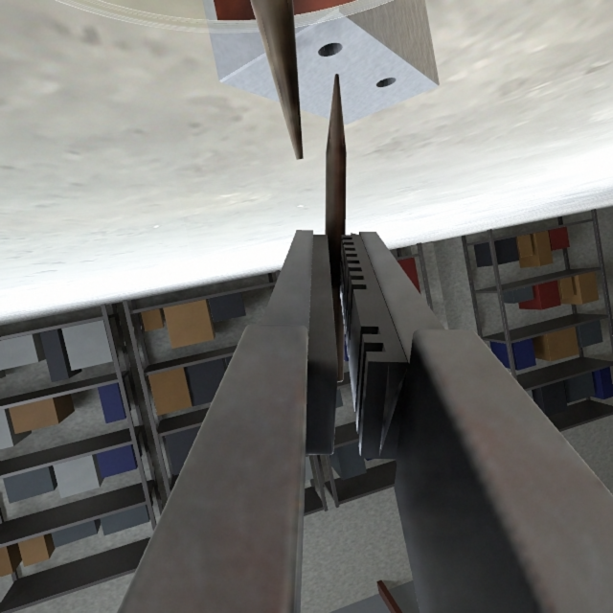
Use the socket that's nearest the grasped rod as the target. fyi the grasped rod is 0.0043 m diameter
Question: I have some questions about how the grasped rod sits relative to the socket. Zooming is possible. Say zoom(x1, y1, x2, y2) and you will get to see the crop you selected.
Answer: zoom(280, 0, 540, 260)
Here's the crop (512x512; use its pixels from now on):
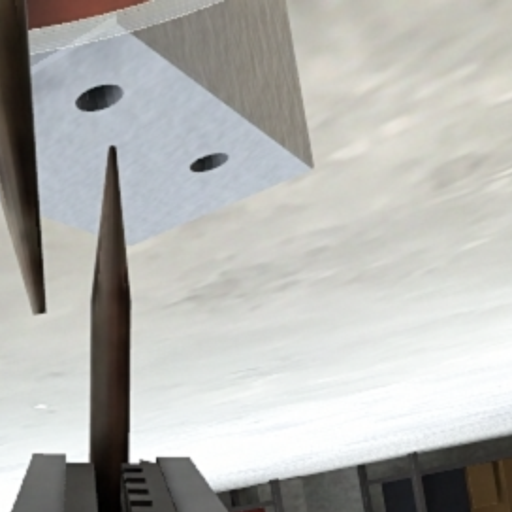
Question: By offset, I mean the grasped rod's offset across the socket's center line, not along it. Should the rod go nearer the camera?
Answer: No
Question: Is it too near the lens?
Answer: Yes
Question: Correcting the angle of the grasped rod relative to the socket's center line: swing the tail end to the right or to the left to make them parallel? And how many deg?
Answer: right, 11.5°
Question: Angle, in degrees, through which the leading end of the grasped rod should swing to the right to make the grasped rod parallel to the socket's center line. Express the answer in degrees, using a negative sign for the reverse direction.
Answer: -11.5
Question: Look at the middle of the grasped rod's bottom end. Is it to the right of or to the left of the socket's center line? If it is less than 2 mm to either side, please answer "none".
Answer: none
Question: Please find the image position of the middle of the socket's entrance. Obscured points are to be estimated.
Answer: (99, 98)
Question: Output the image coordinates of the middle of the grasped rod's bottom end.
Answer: (112, 147)
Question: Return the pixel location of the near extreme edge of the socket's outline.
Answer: (97, 86)
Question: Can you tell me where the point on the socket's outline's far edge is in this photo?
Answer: (101, 109)
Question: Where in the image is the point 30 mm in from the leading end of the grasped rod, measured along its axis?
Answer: (109, 432)
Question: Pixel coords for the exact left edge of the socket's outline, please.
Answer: (75, 105)
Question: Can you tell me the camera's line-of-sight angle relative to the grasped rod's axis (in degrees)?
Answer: 66.4°
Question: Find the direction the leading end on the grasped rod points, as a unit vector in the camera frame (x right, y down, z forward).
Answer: [0.01, -1.00, -0.07]
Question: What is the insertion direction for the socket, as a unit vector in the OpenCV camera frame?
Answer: [-0.20, -0.98, -0.07]
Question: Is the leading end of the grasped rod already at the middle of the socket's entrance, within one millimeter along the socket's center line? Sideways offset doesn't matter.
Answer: no
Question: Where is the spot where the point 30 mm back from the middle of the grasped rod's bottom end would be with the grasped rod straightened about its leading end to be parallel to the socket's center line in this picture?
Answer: (164, 427)
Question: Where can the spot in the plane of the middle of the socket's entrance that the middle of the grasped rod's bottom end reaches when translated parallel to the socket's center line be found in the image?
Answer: (100, 82)
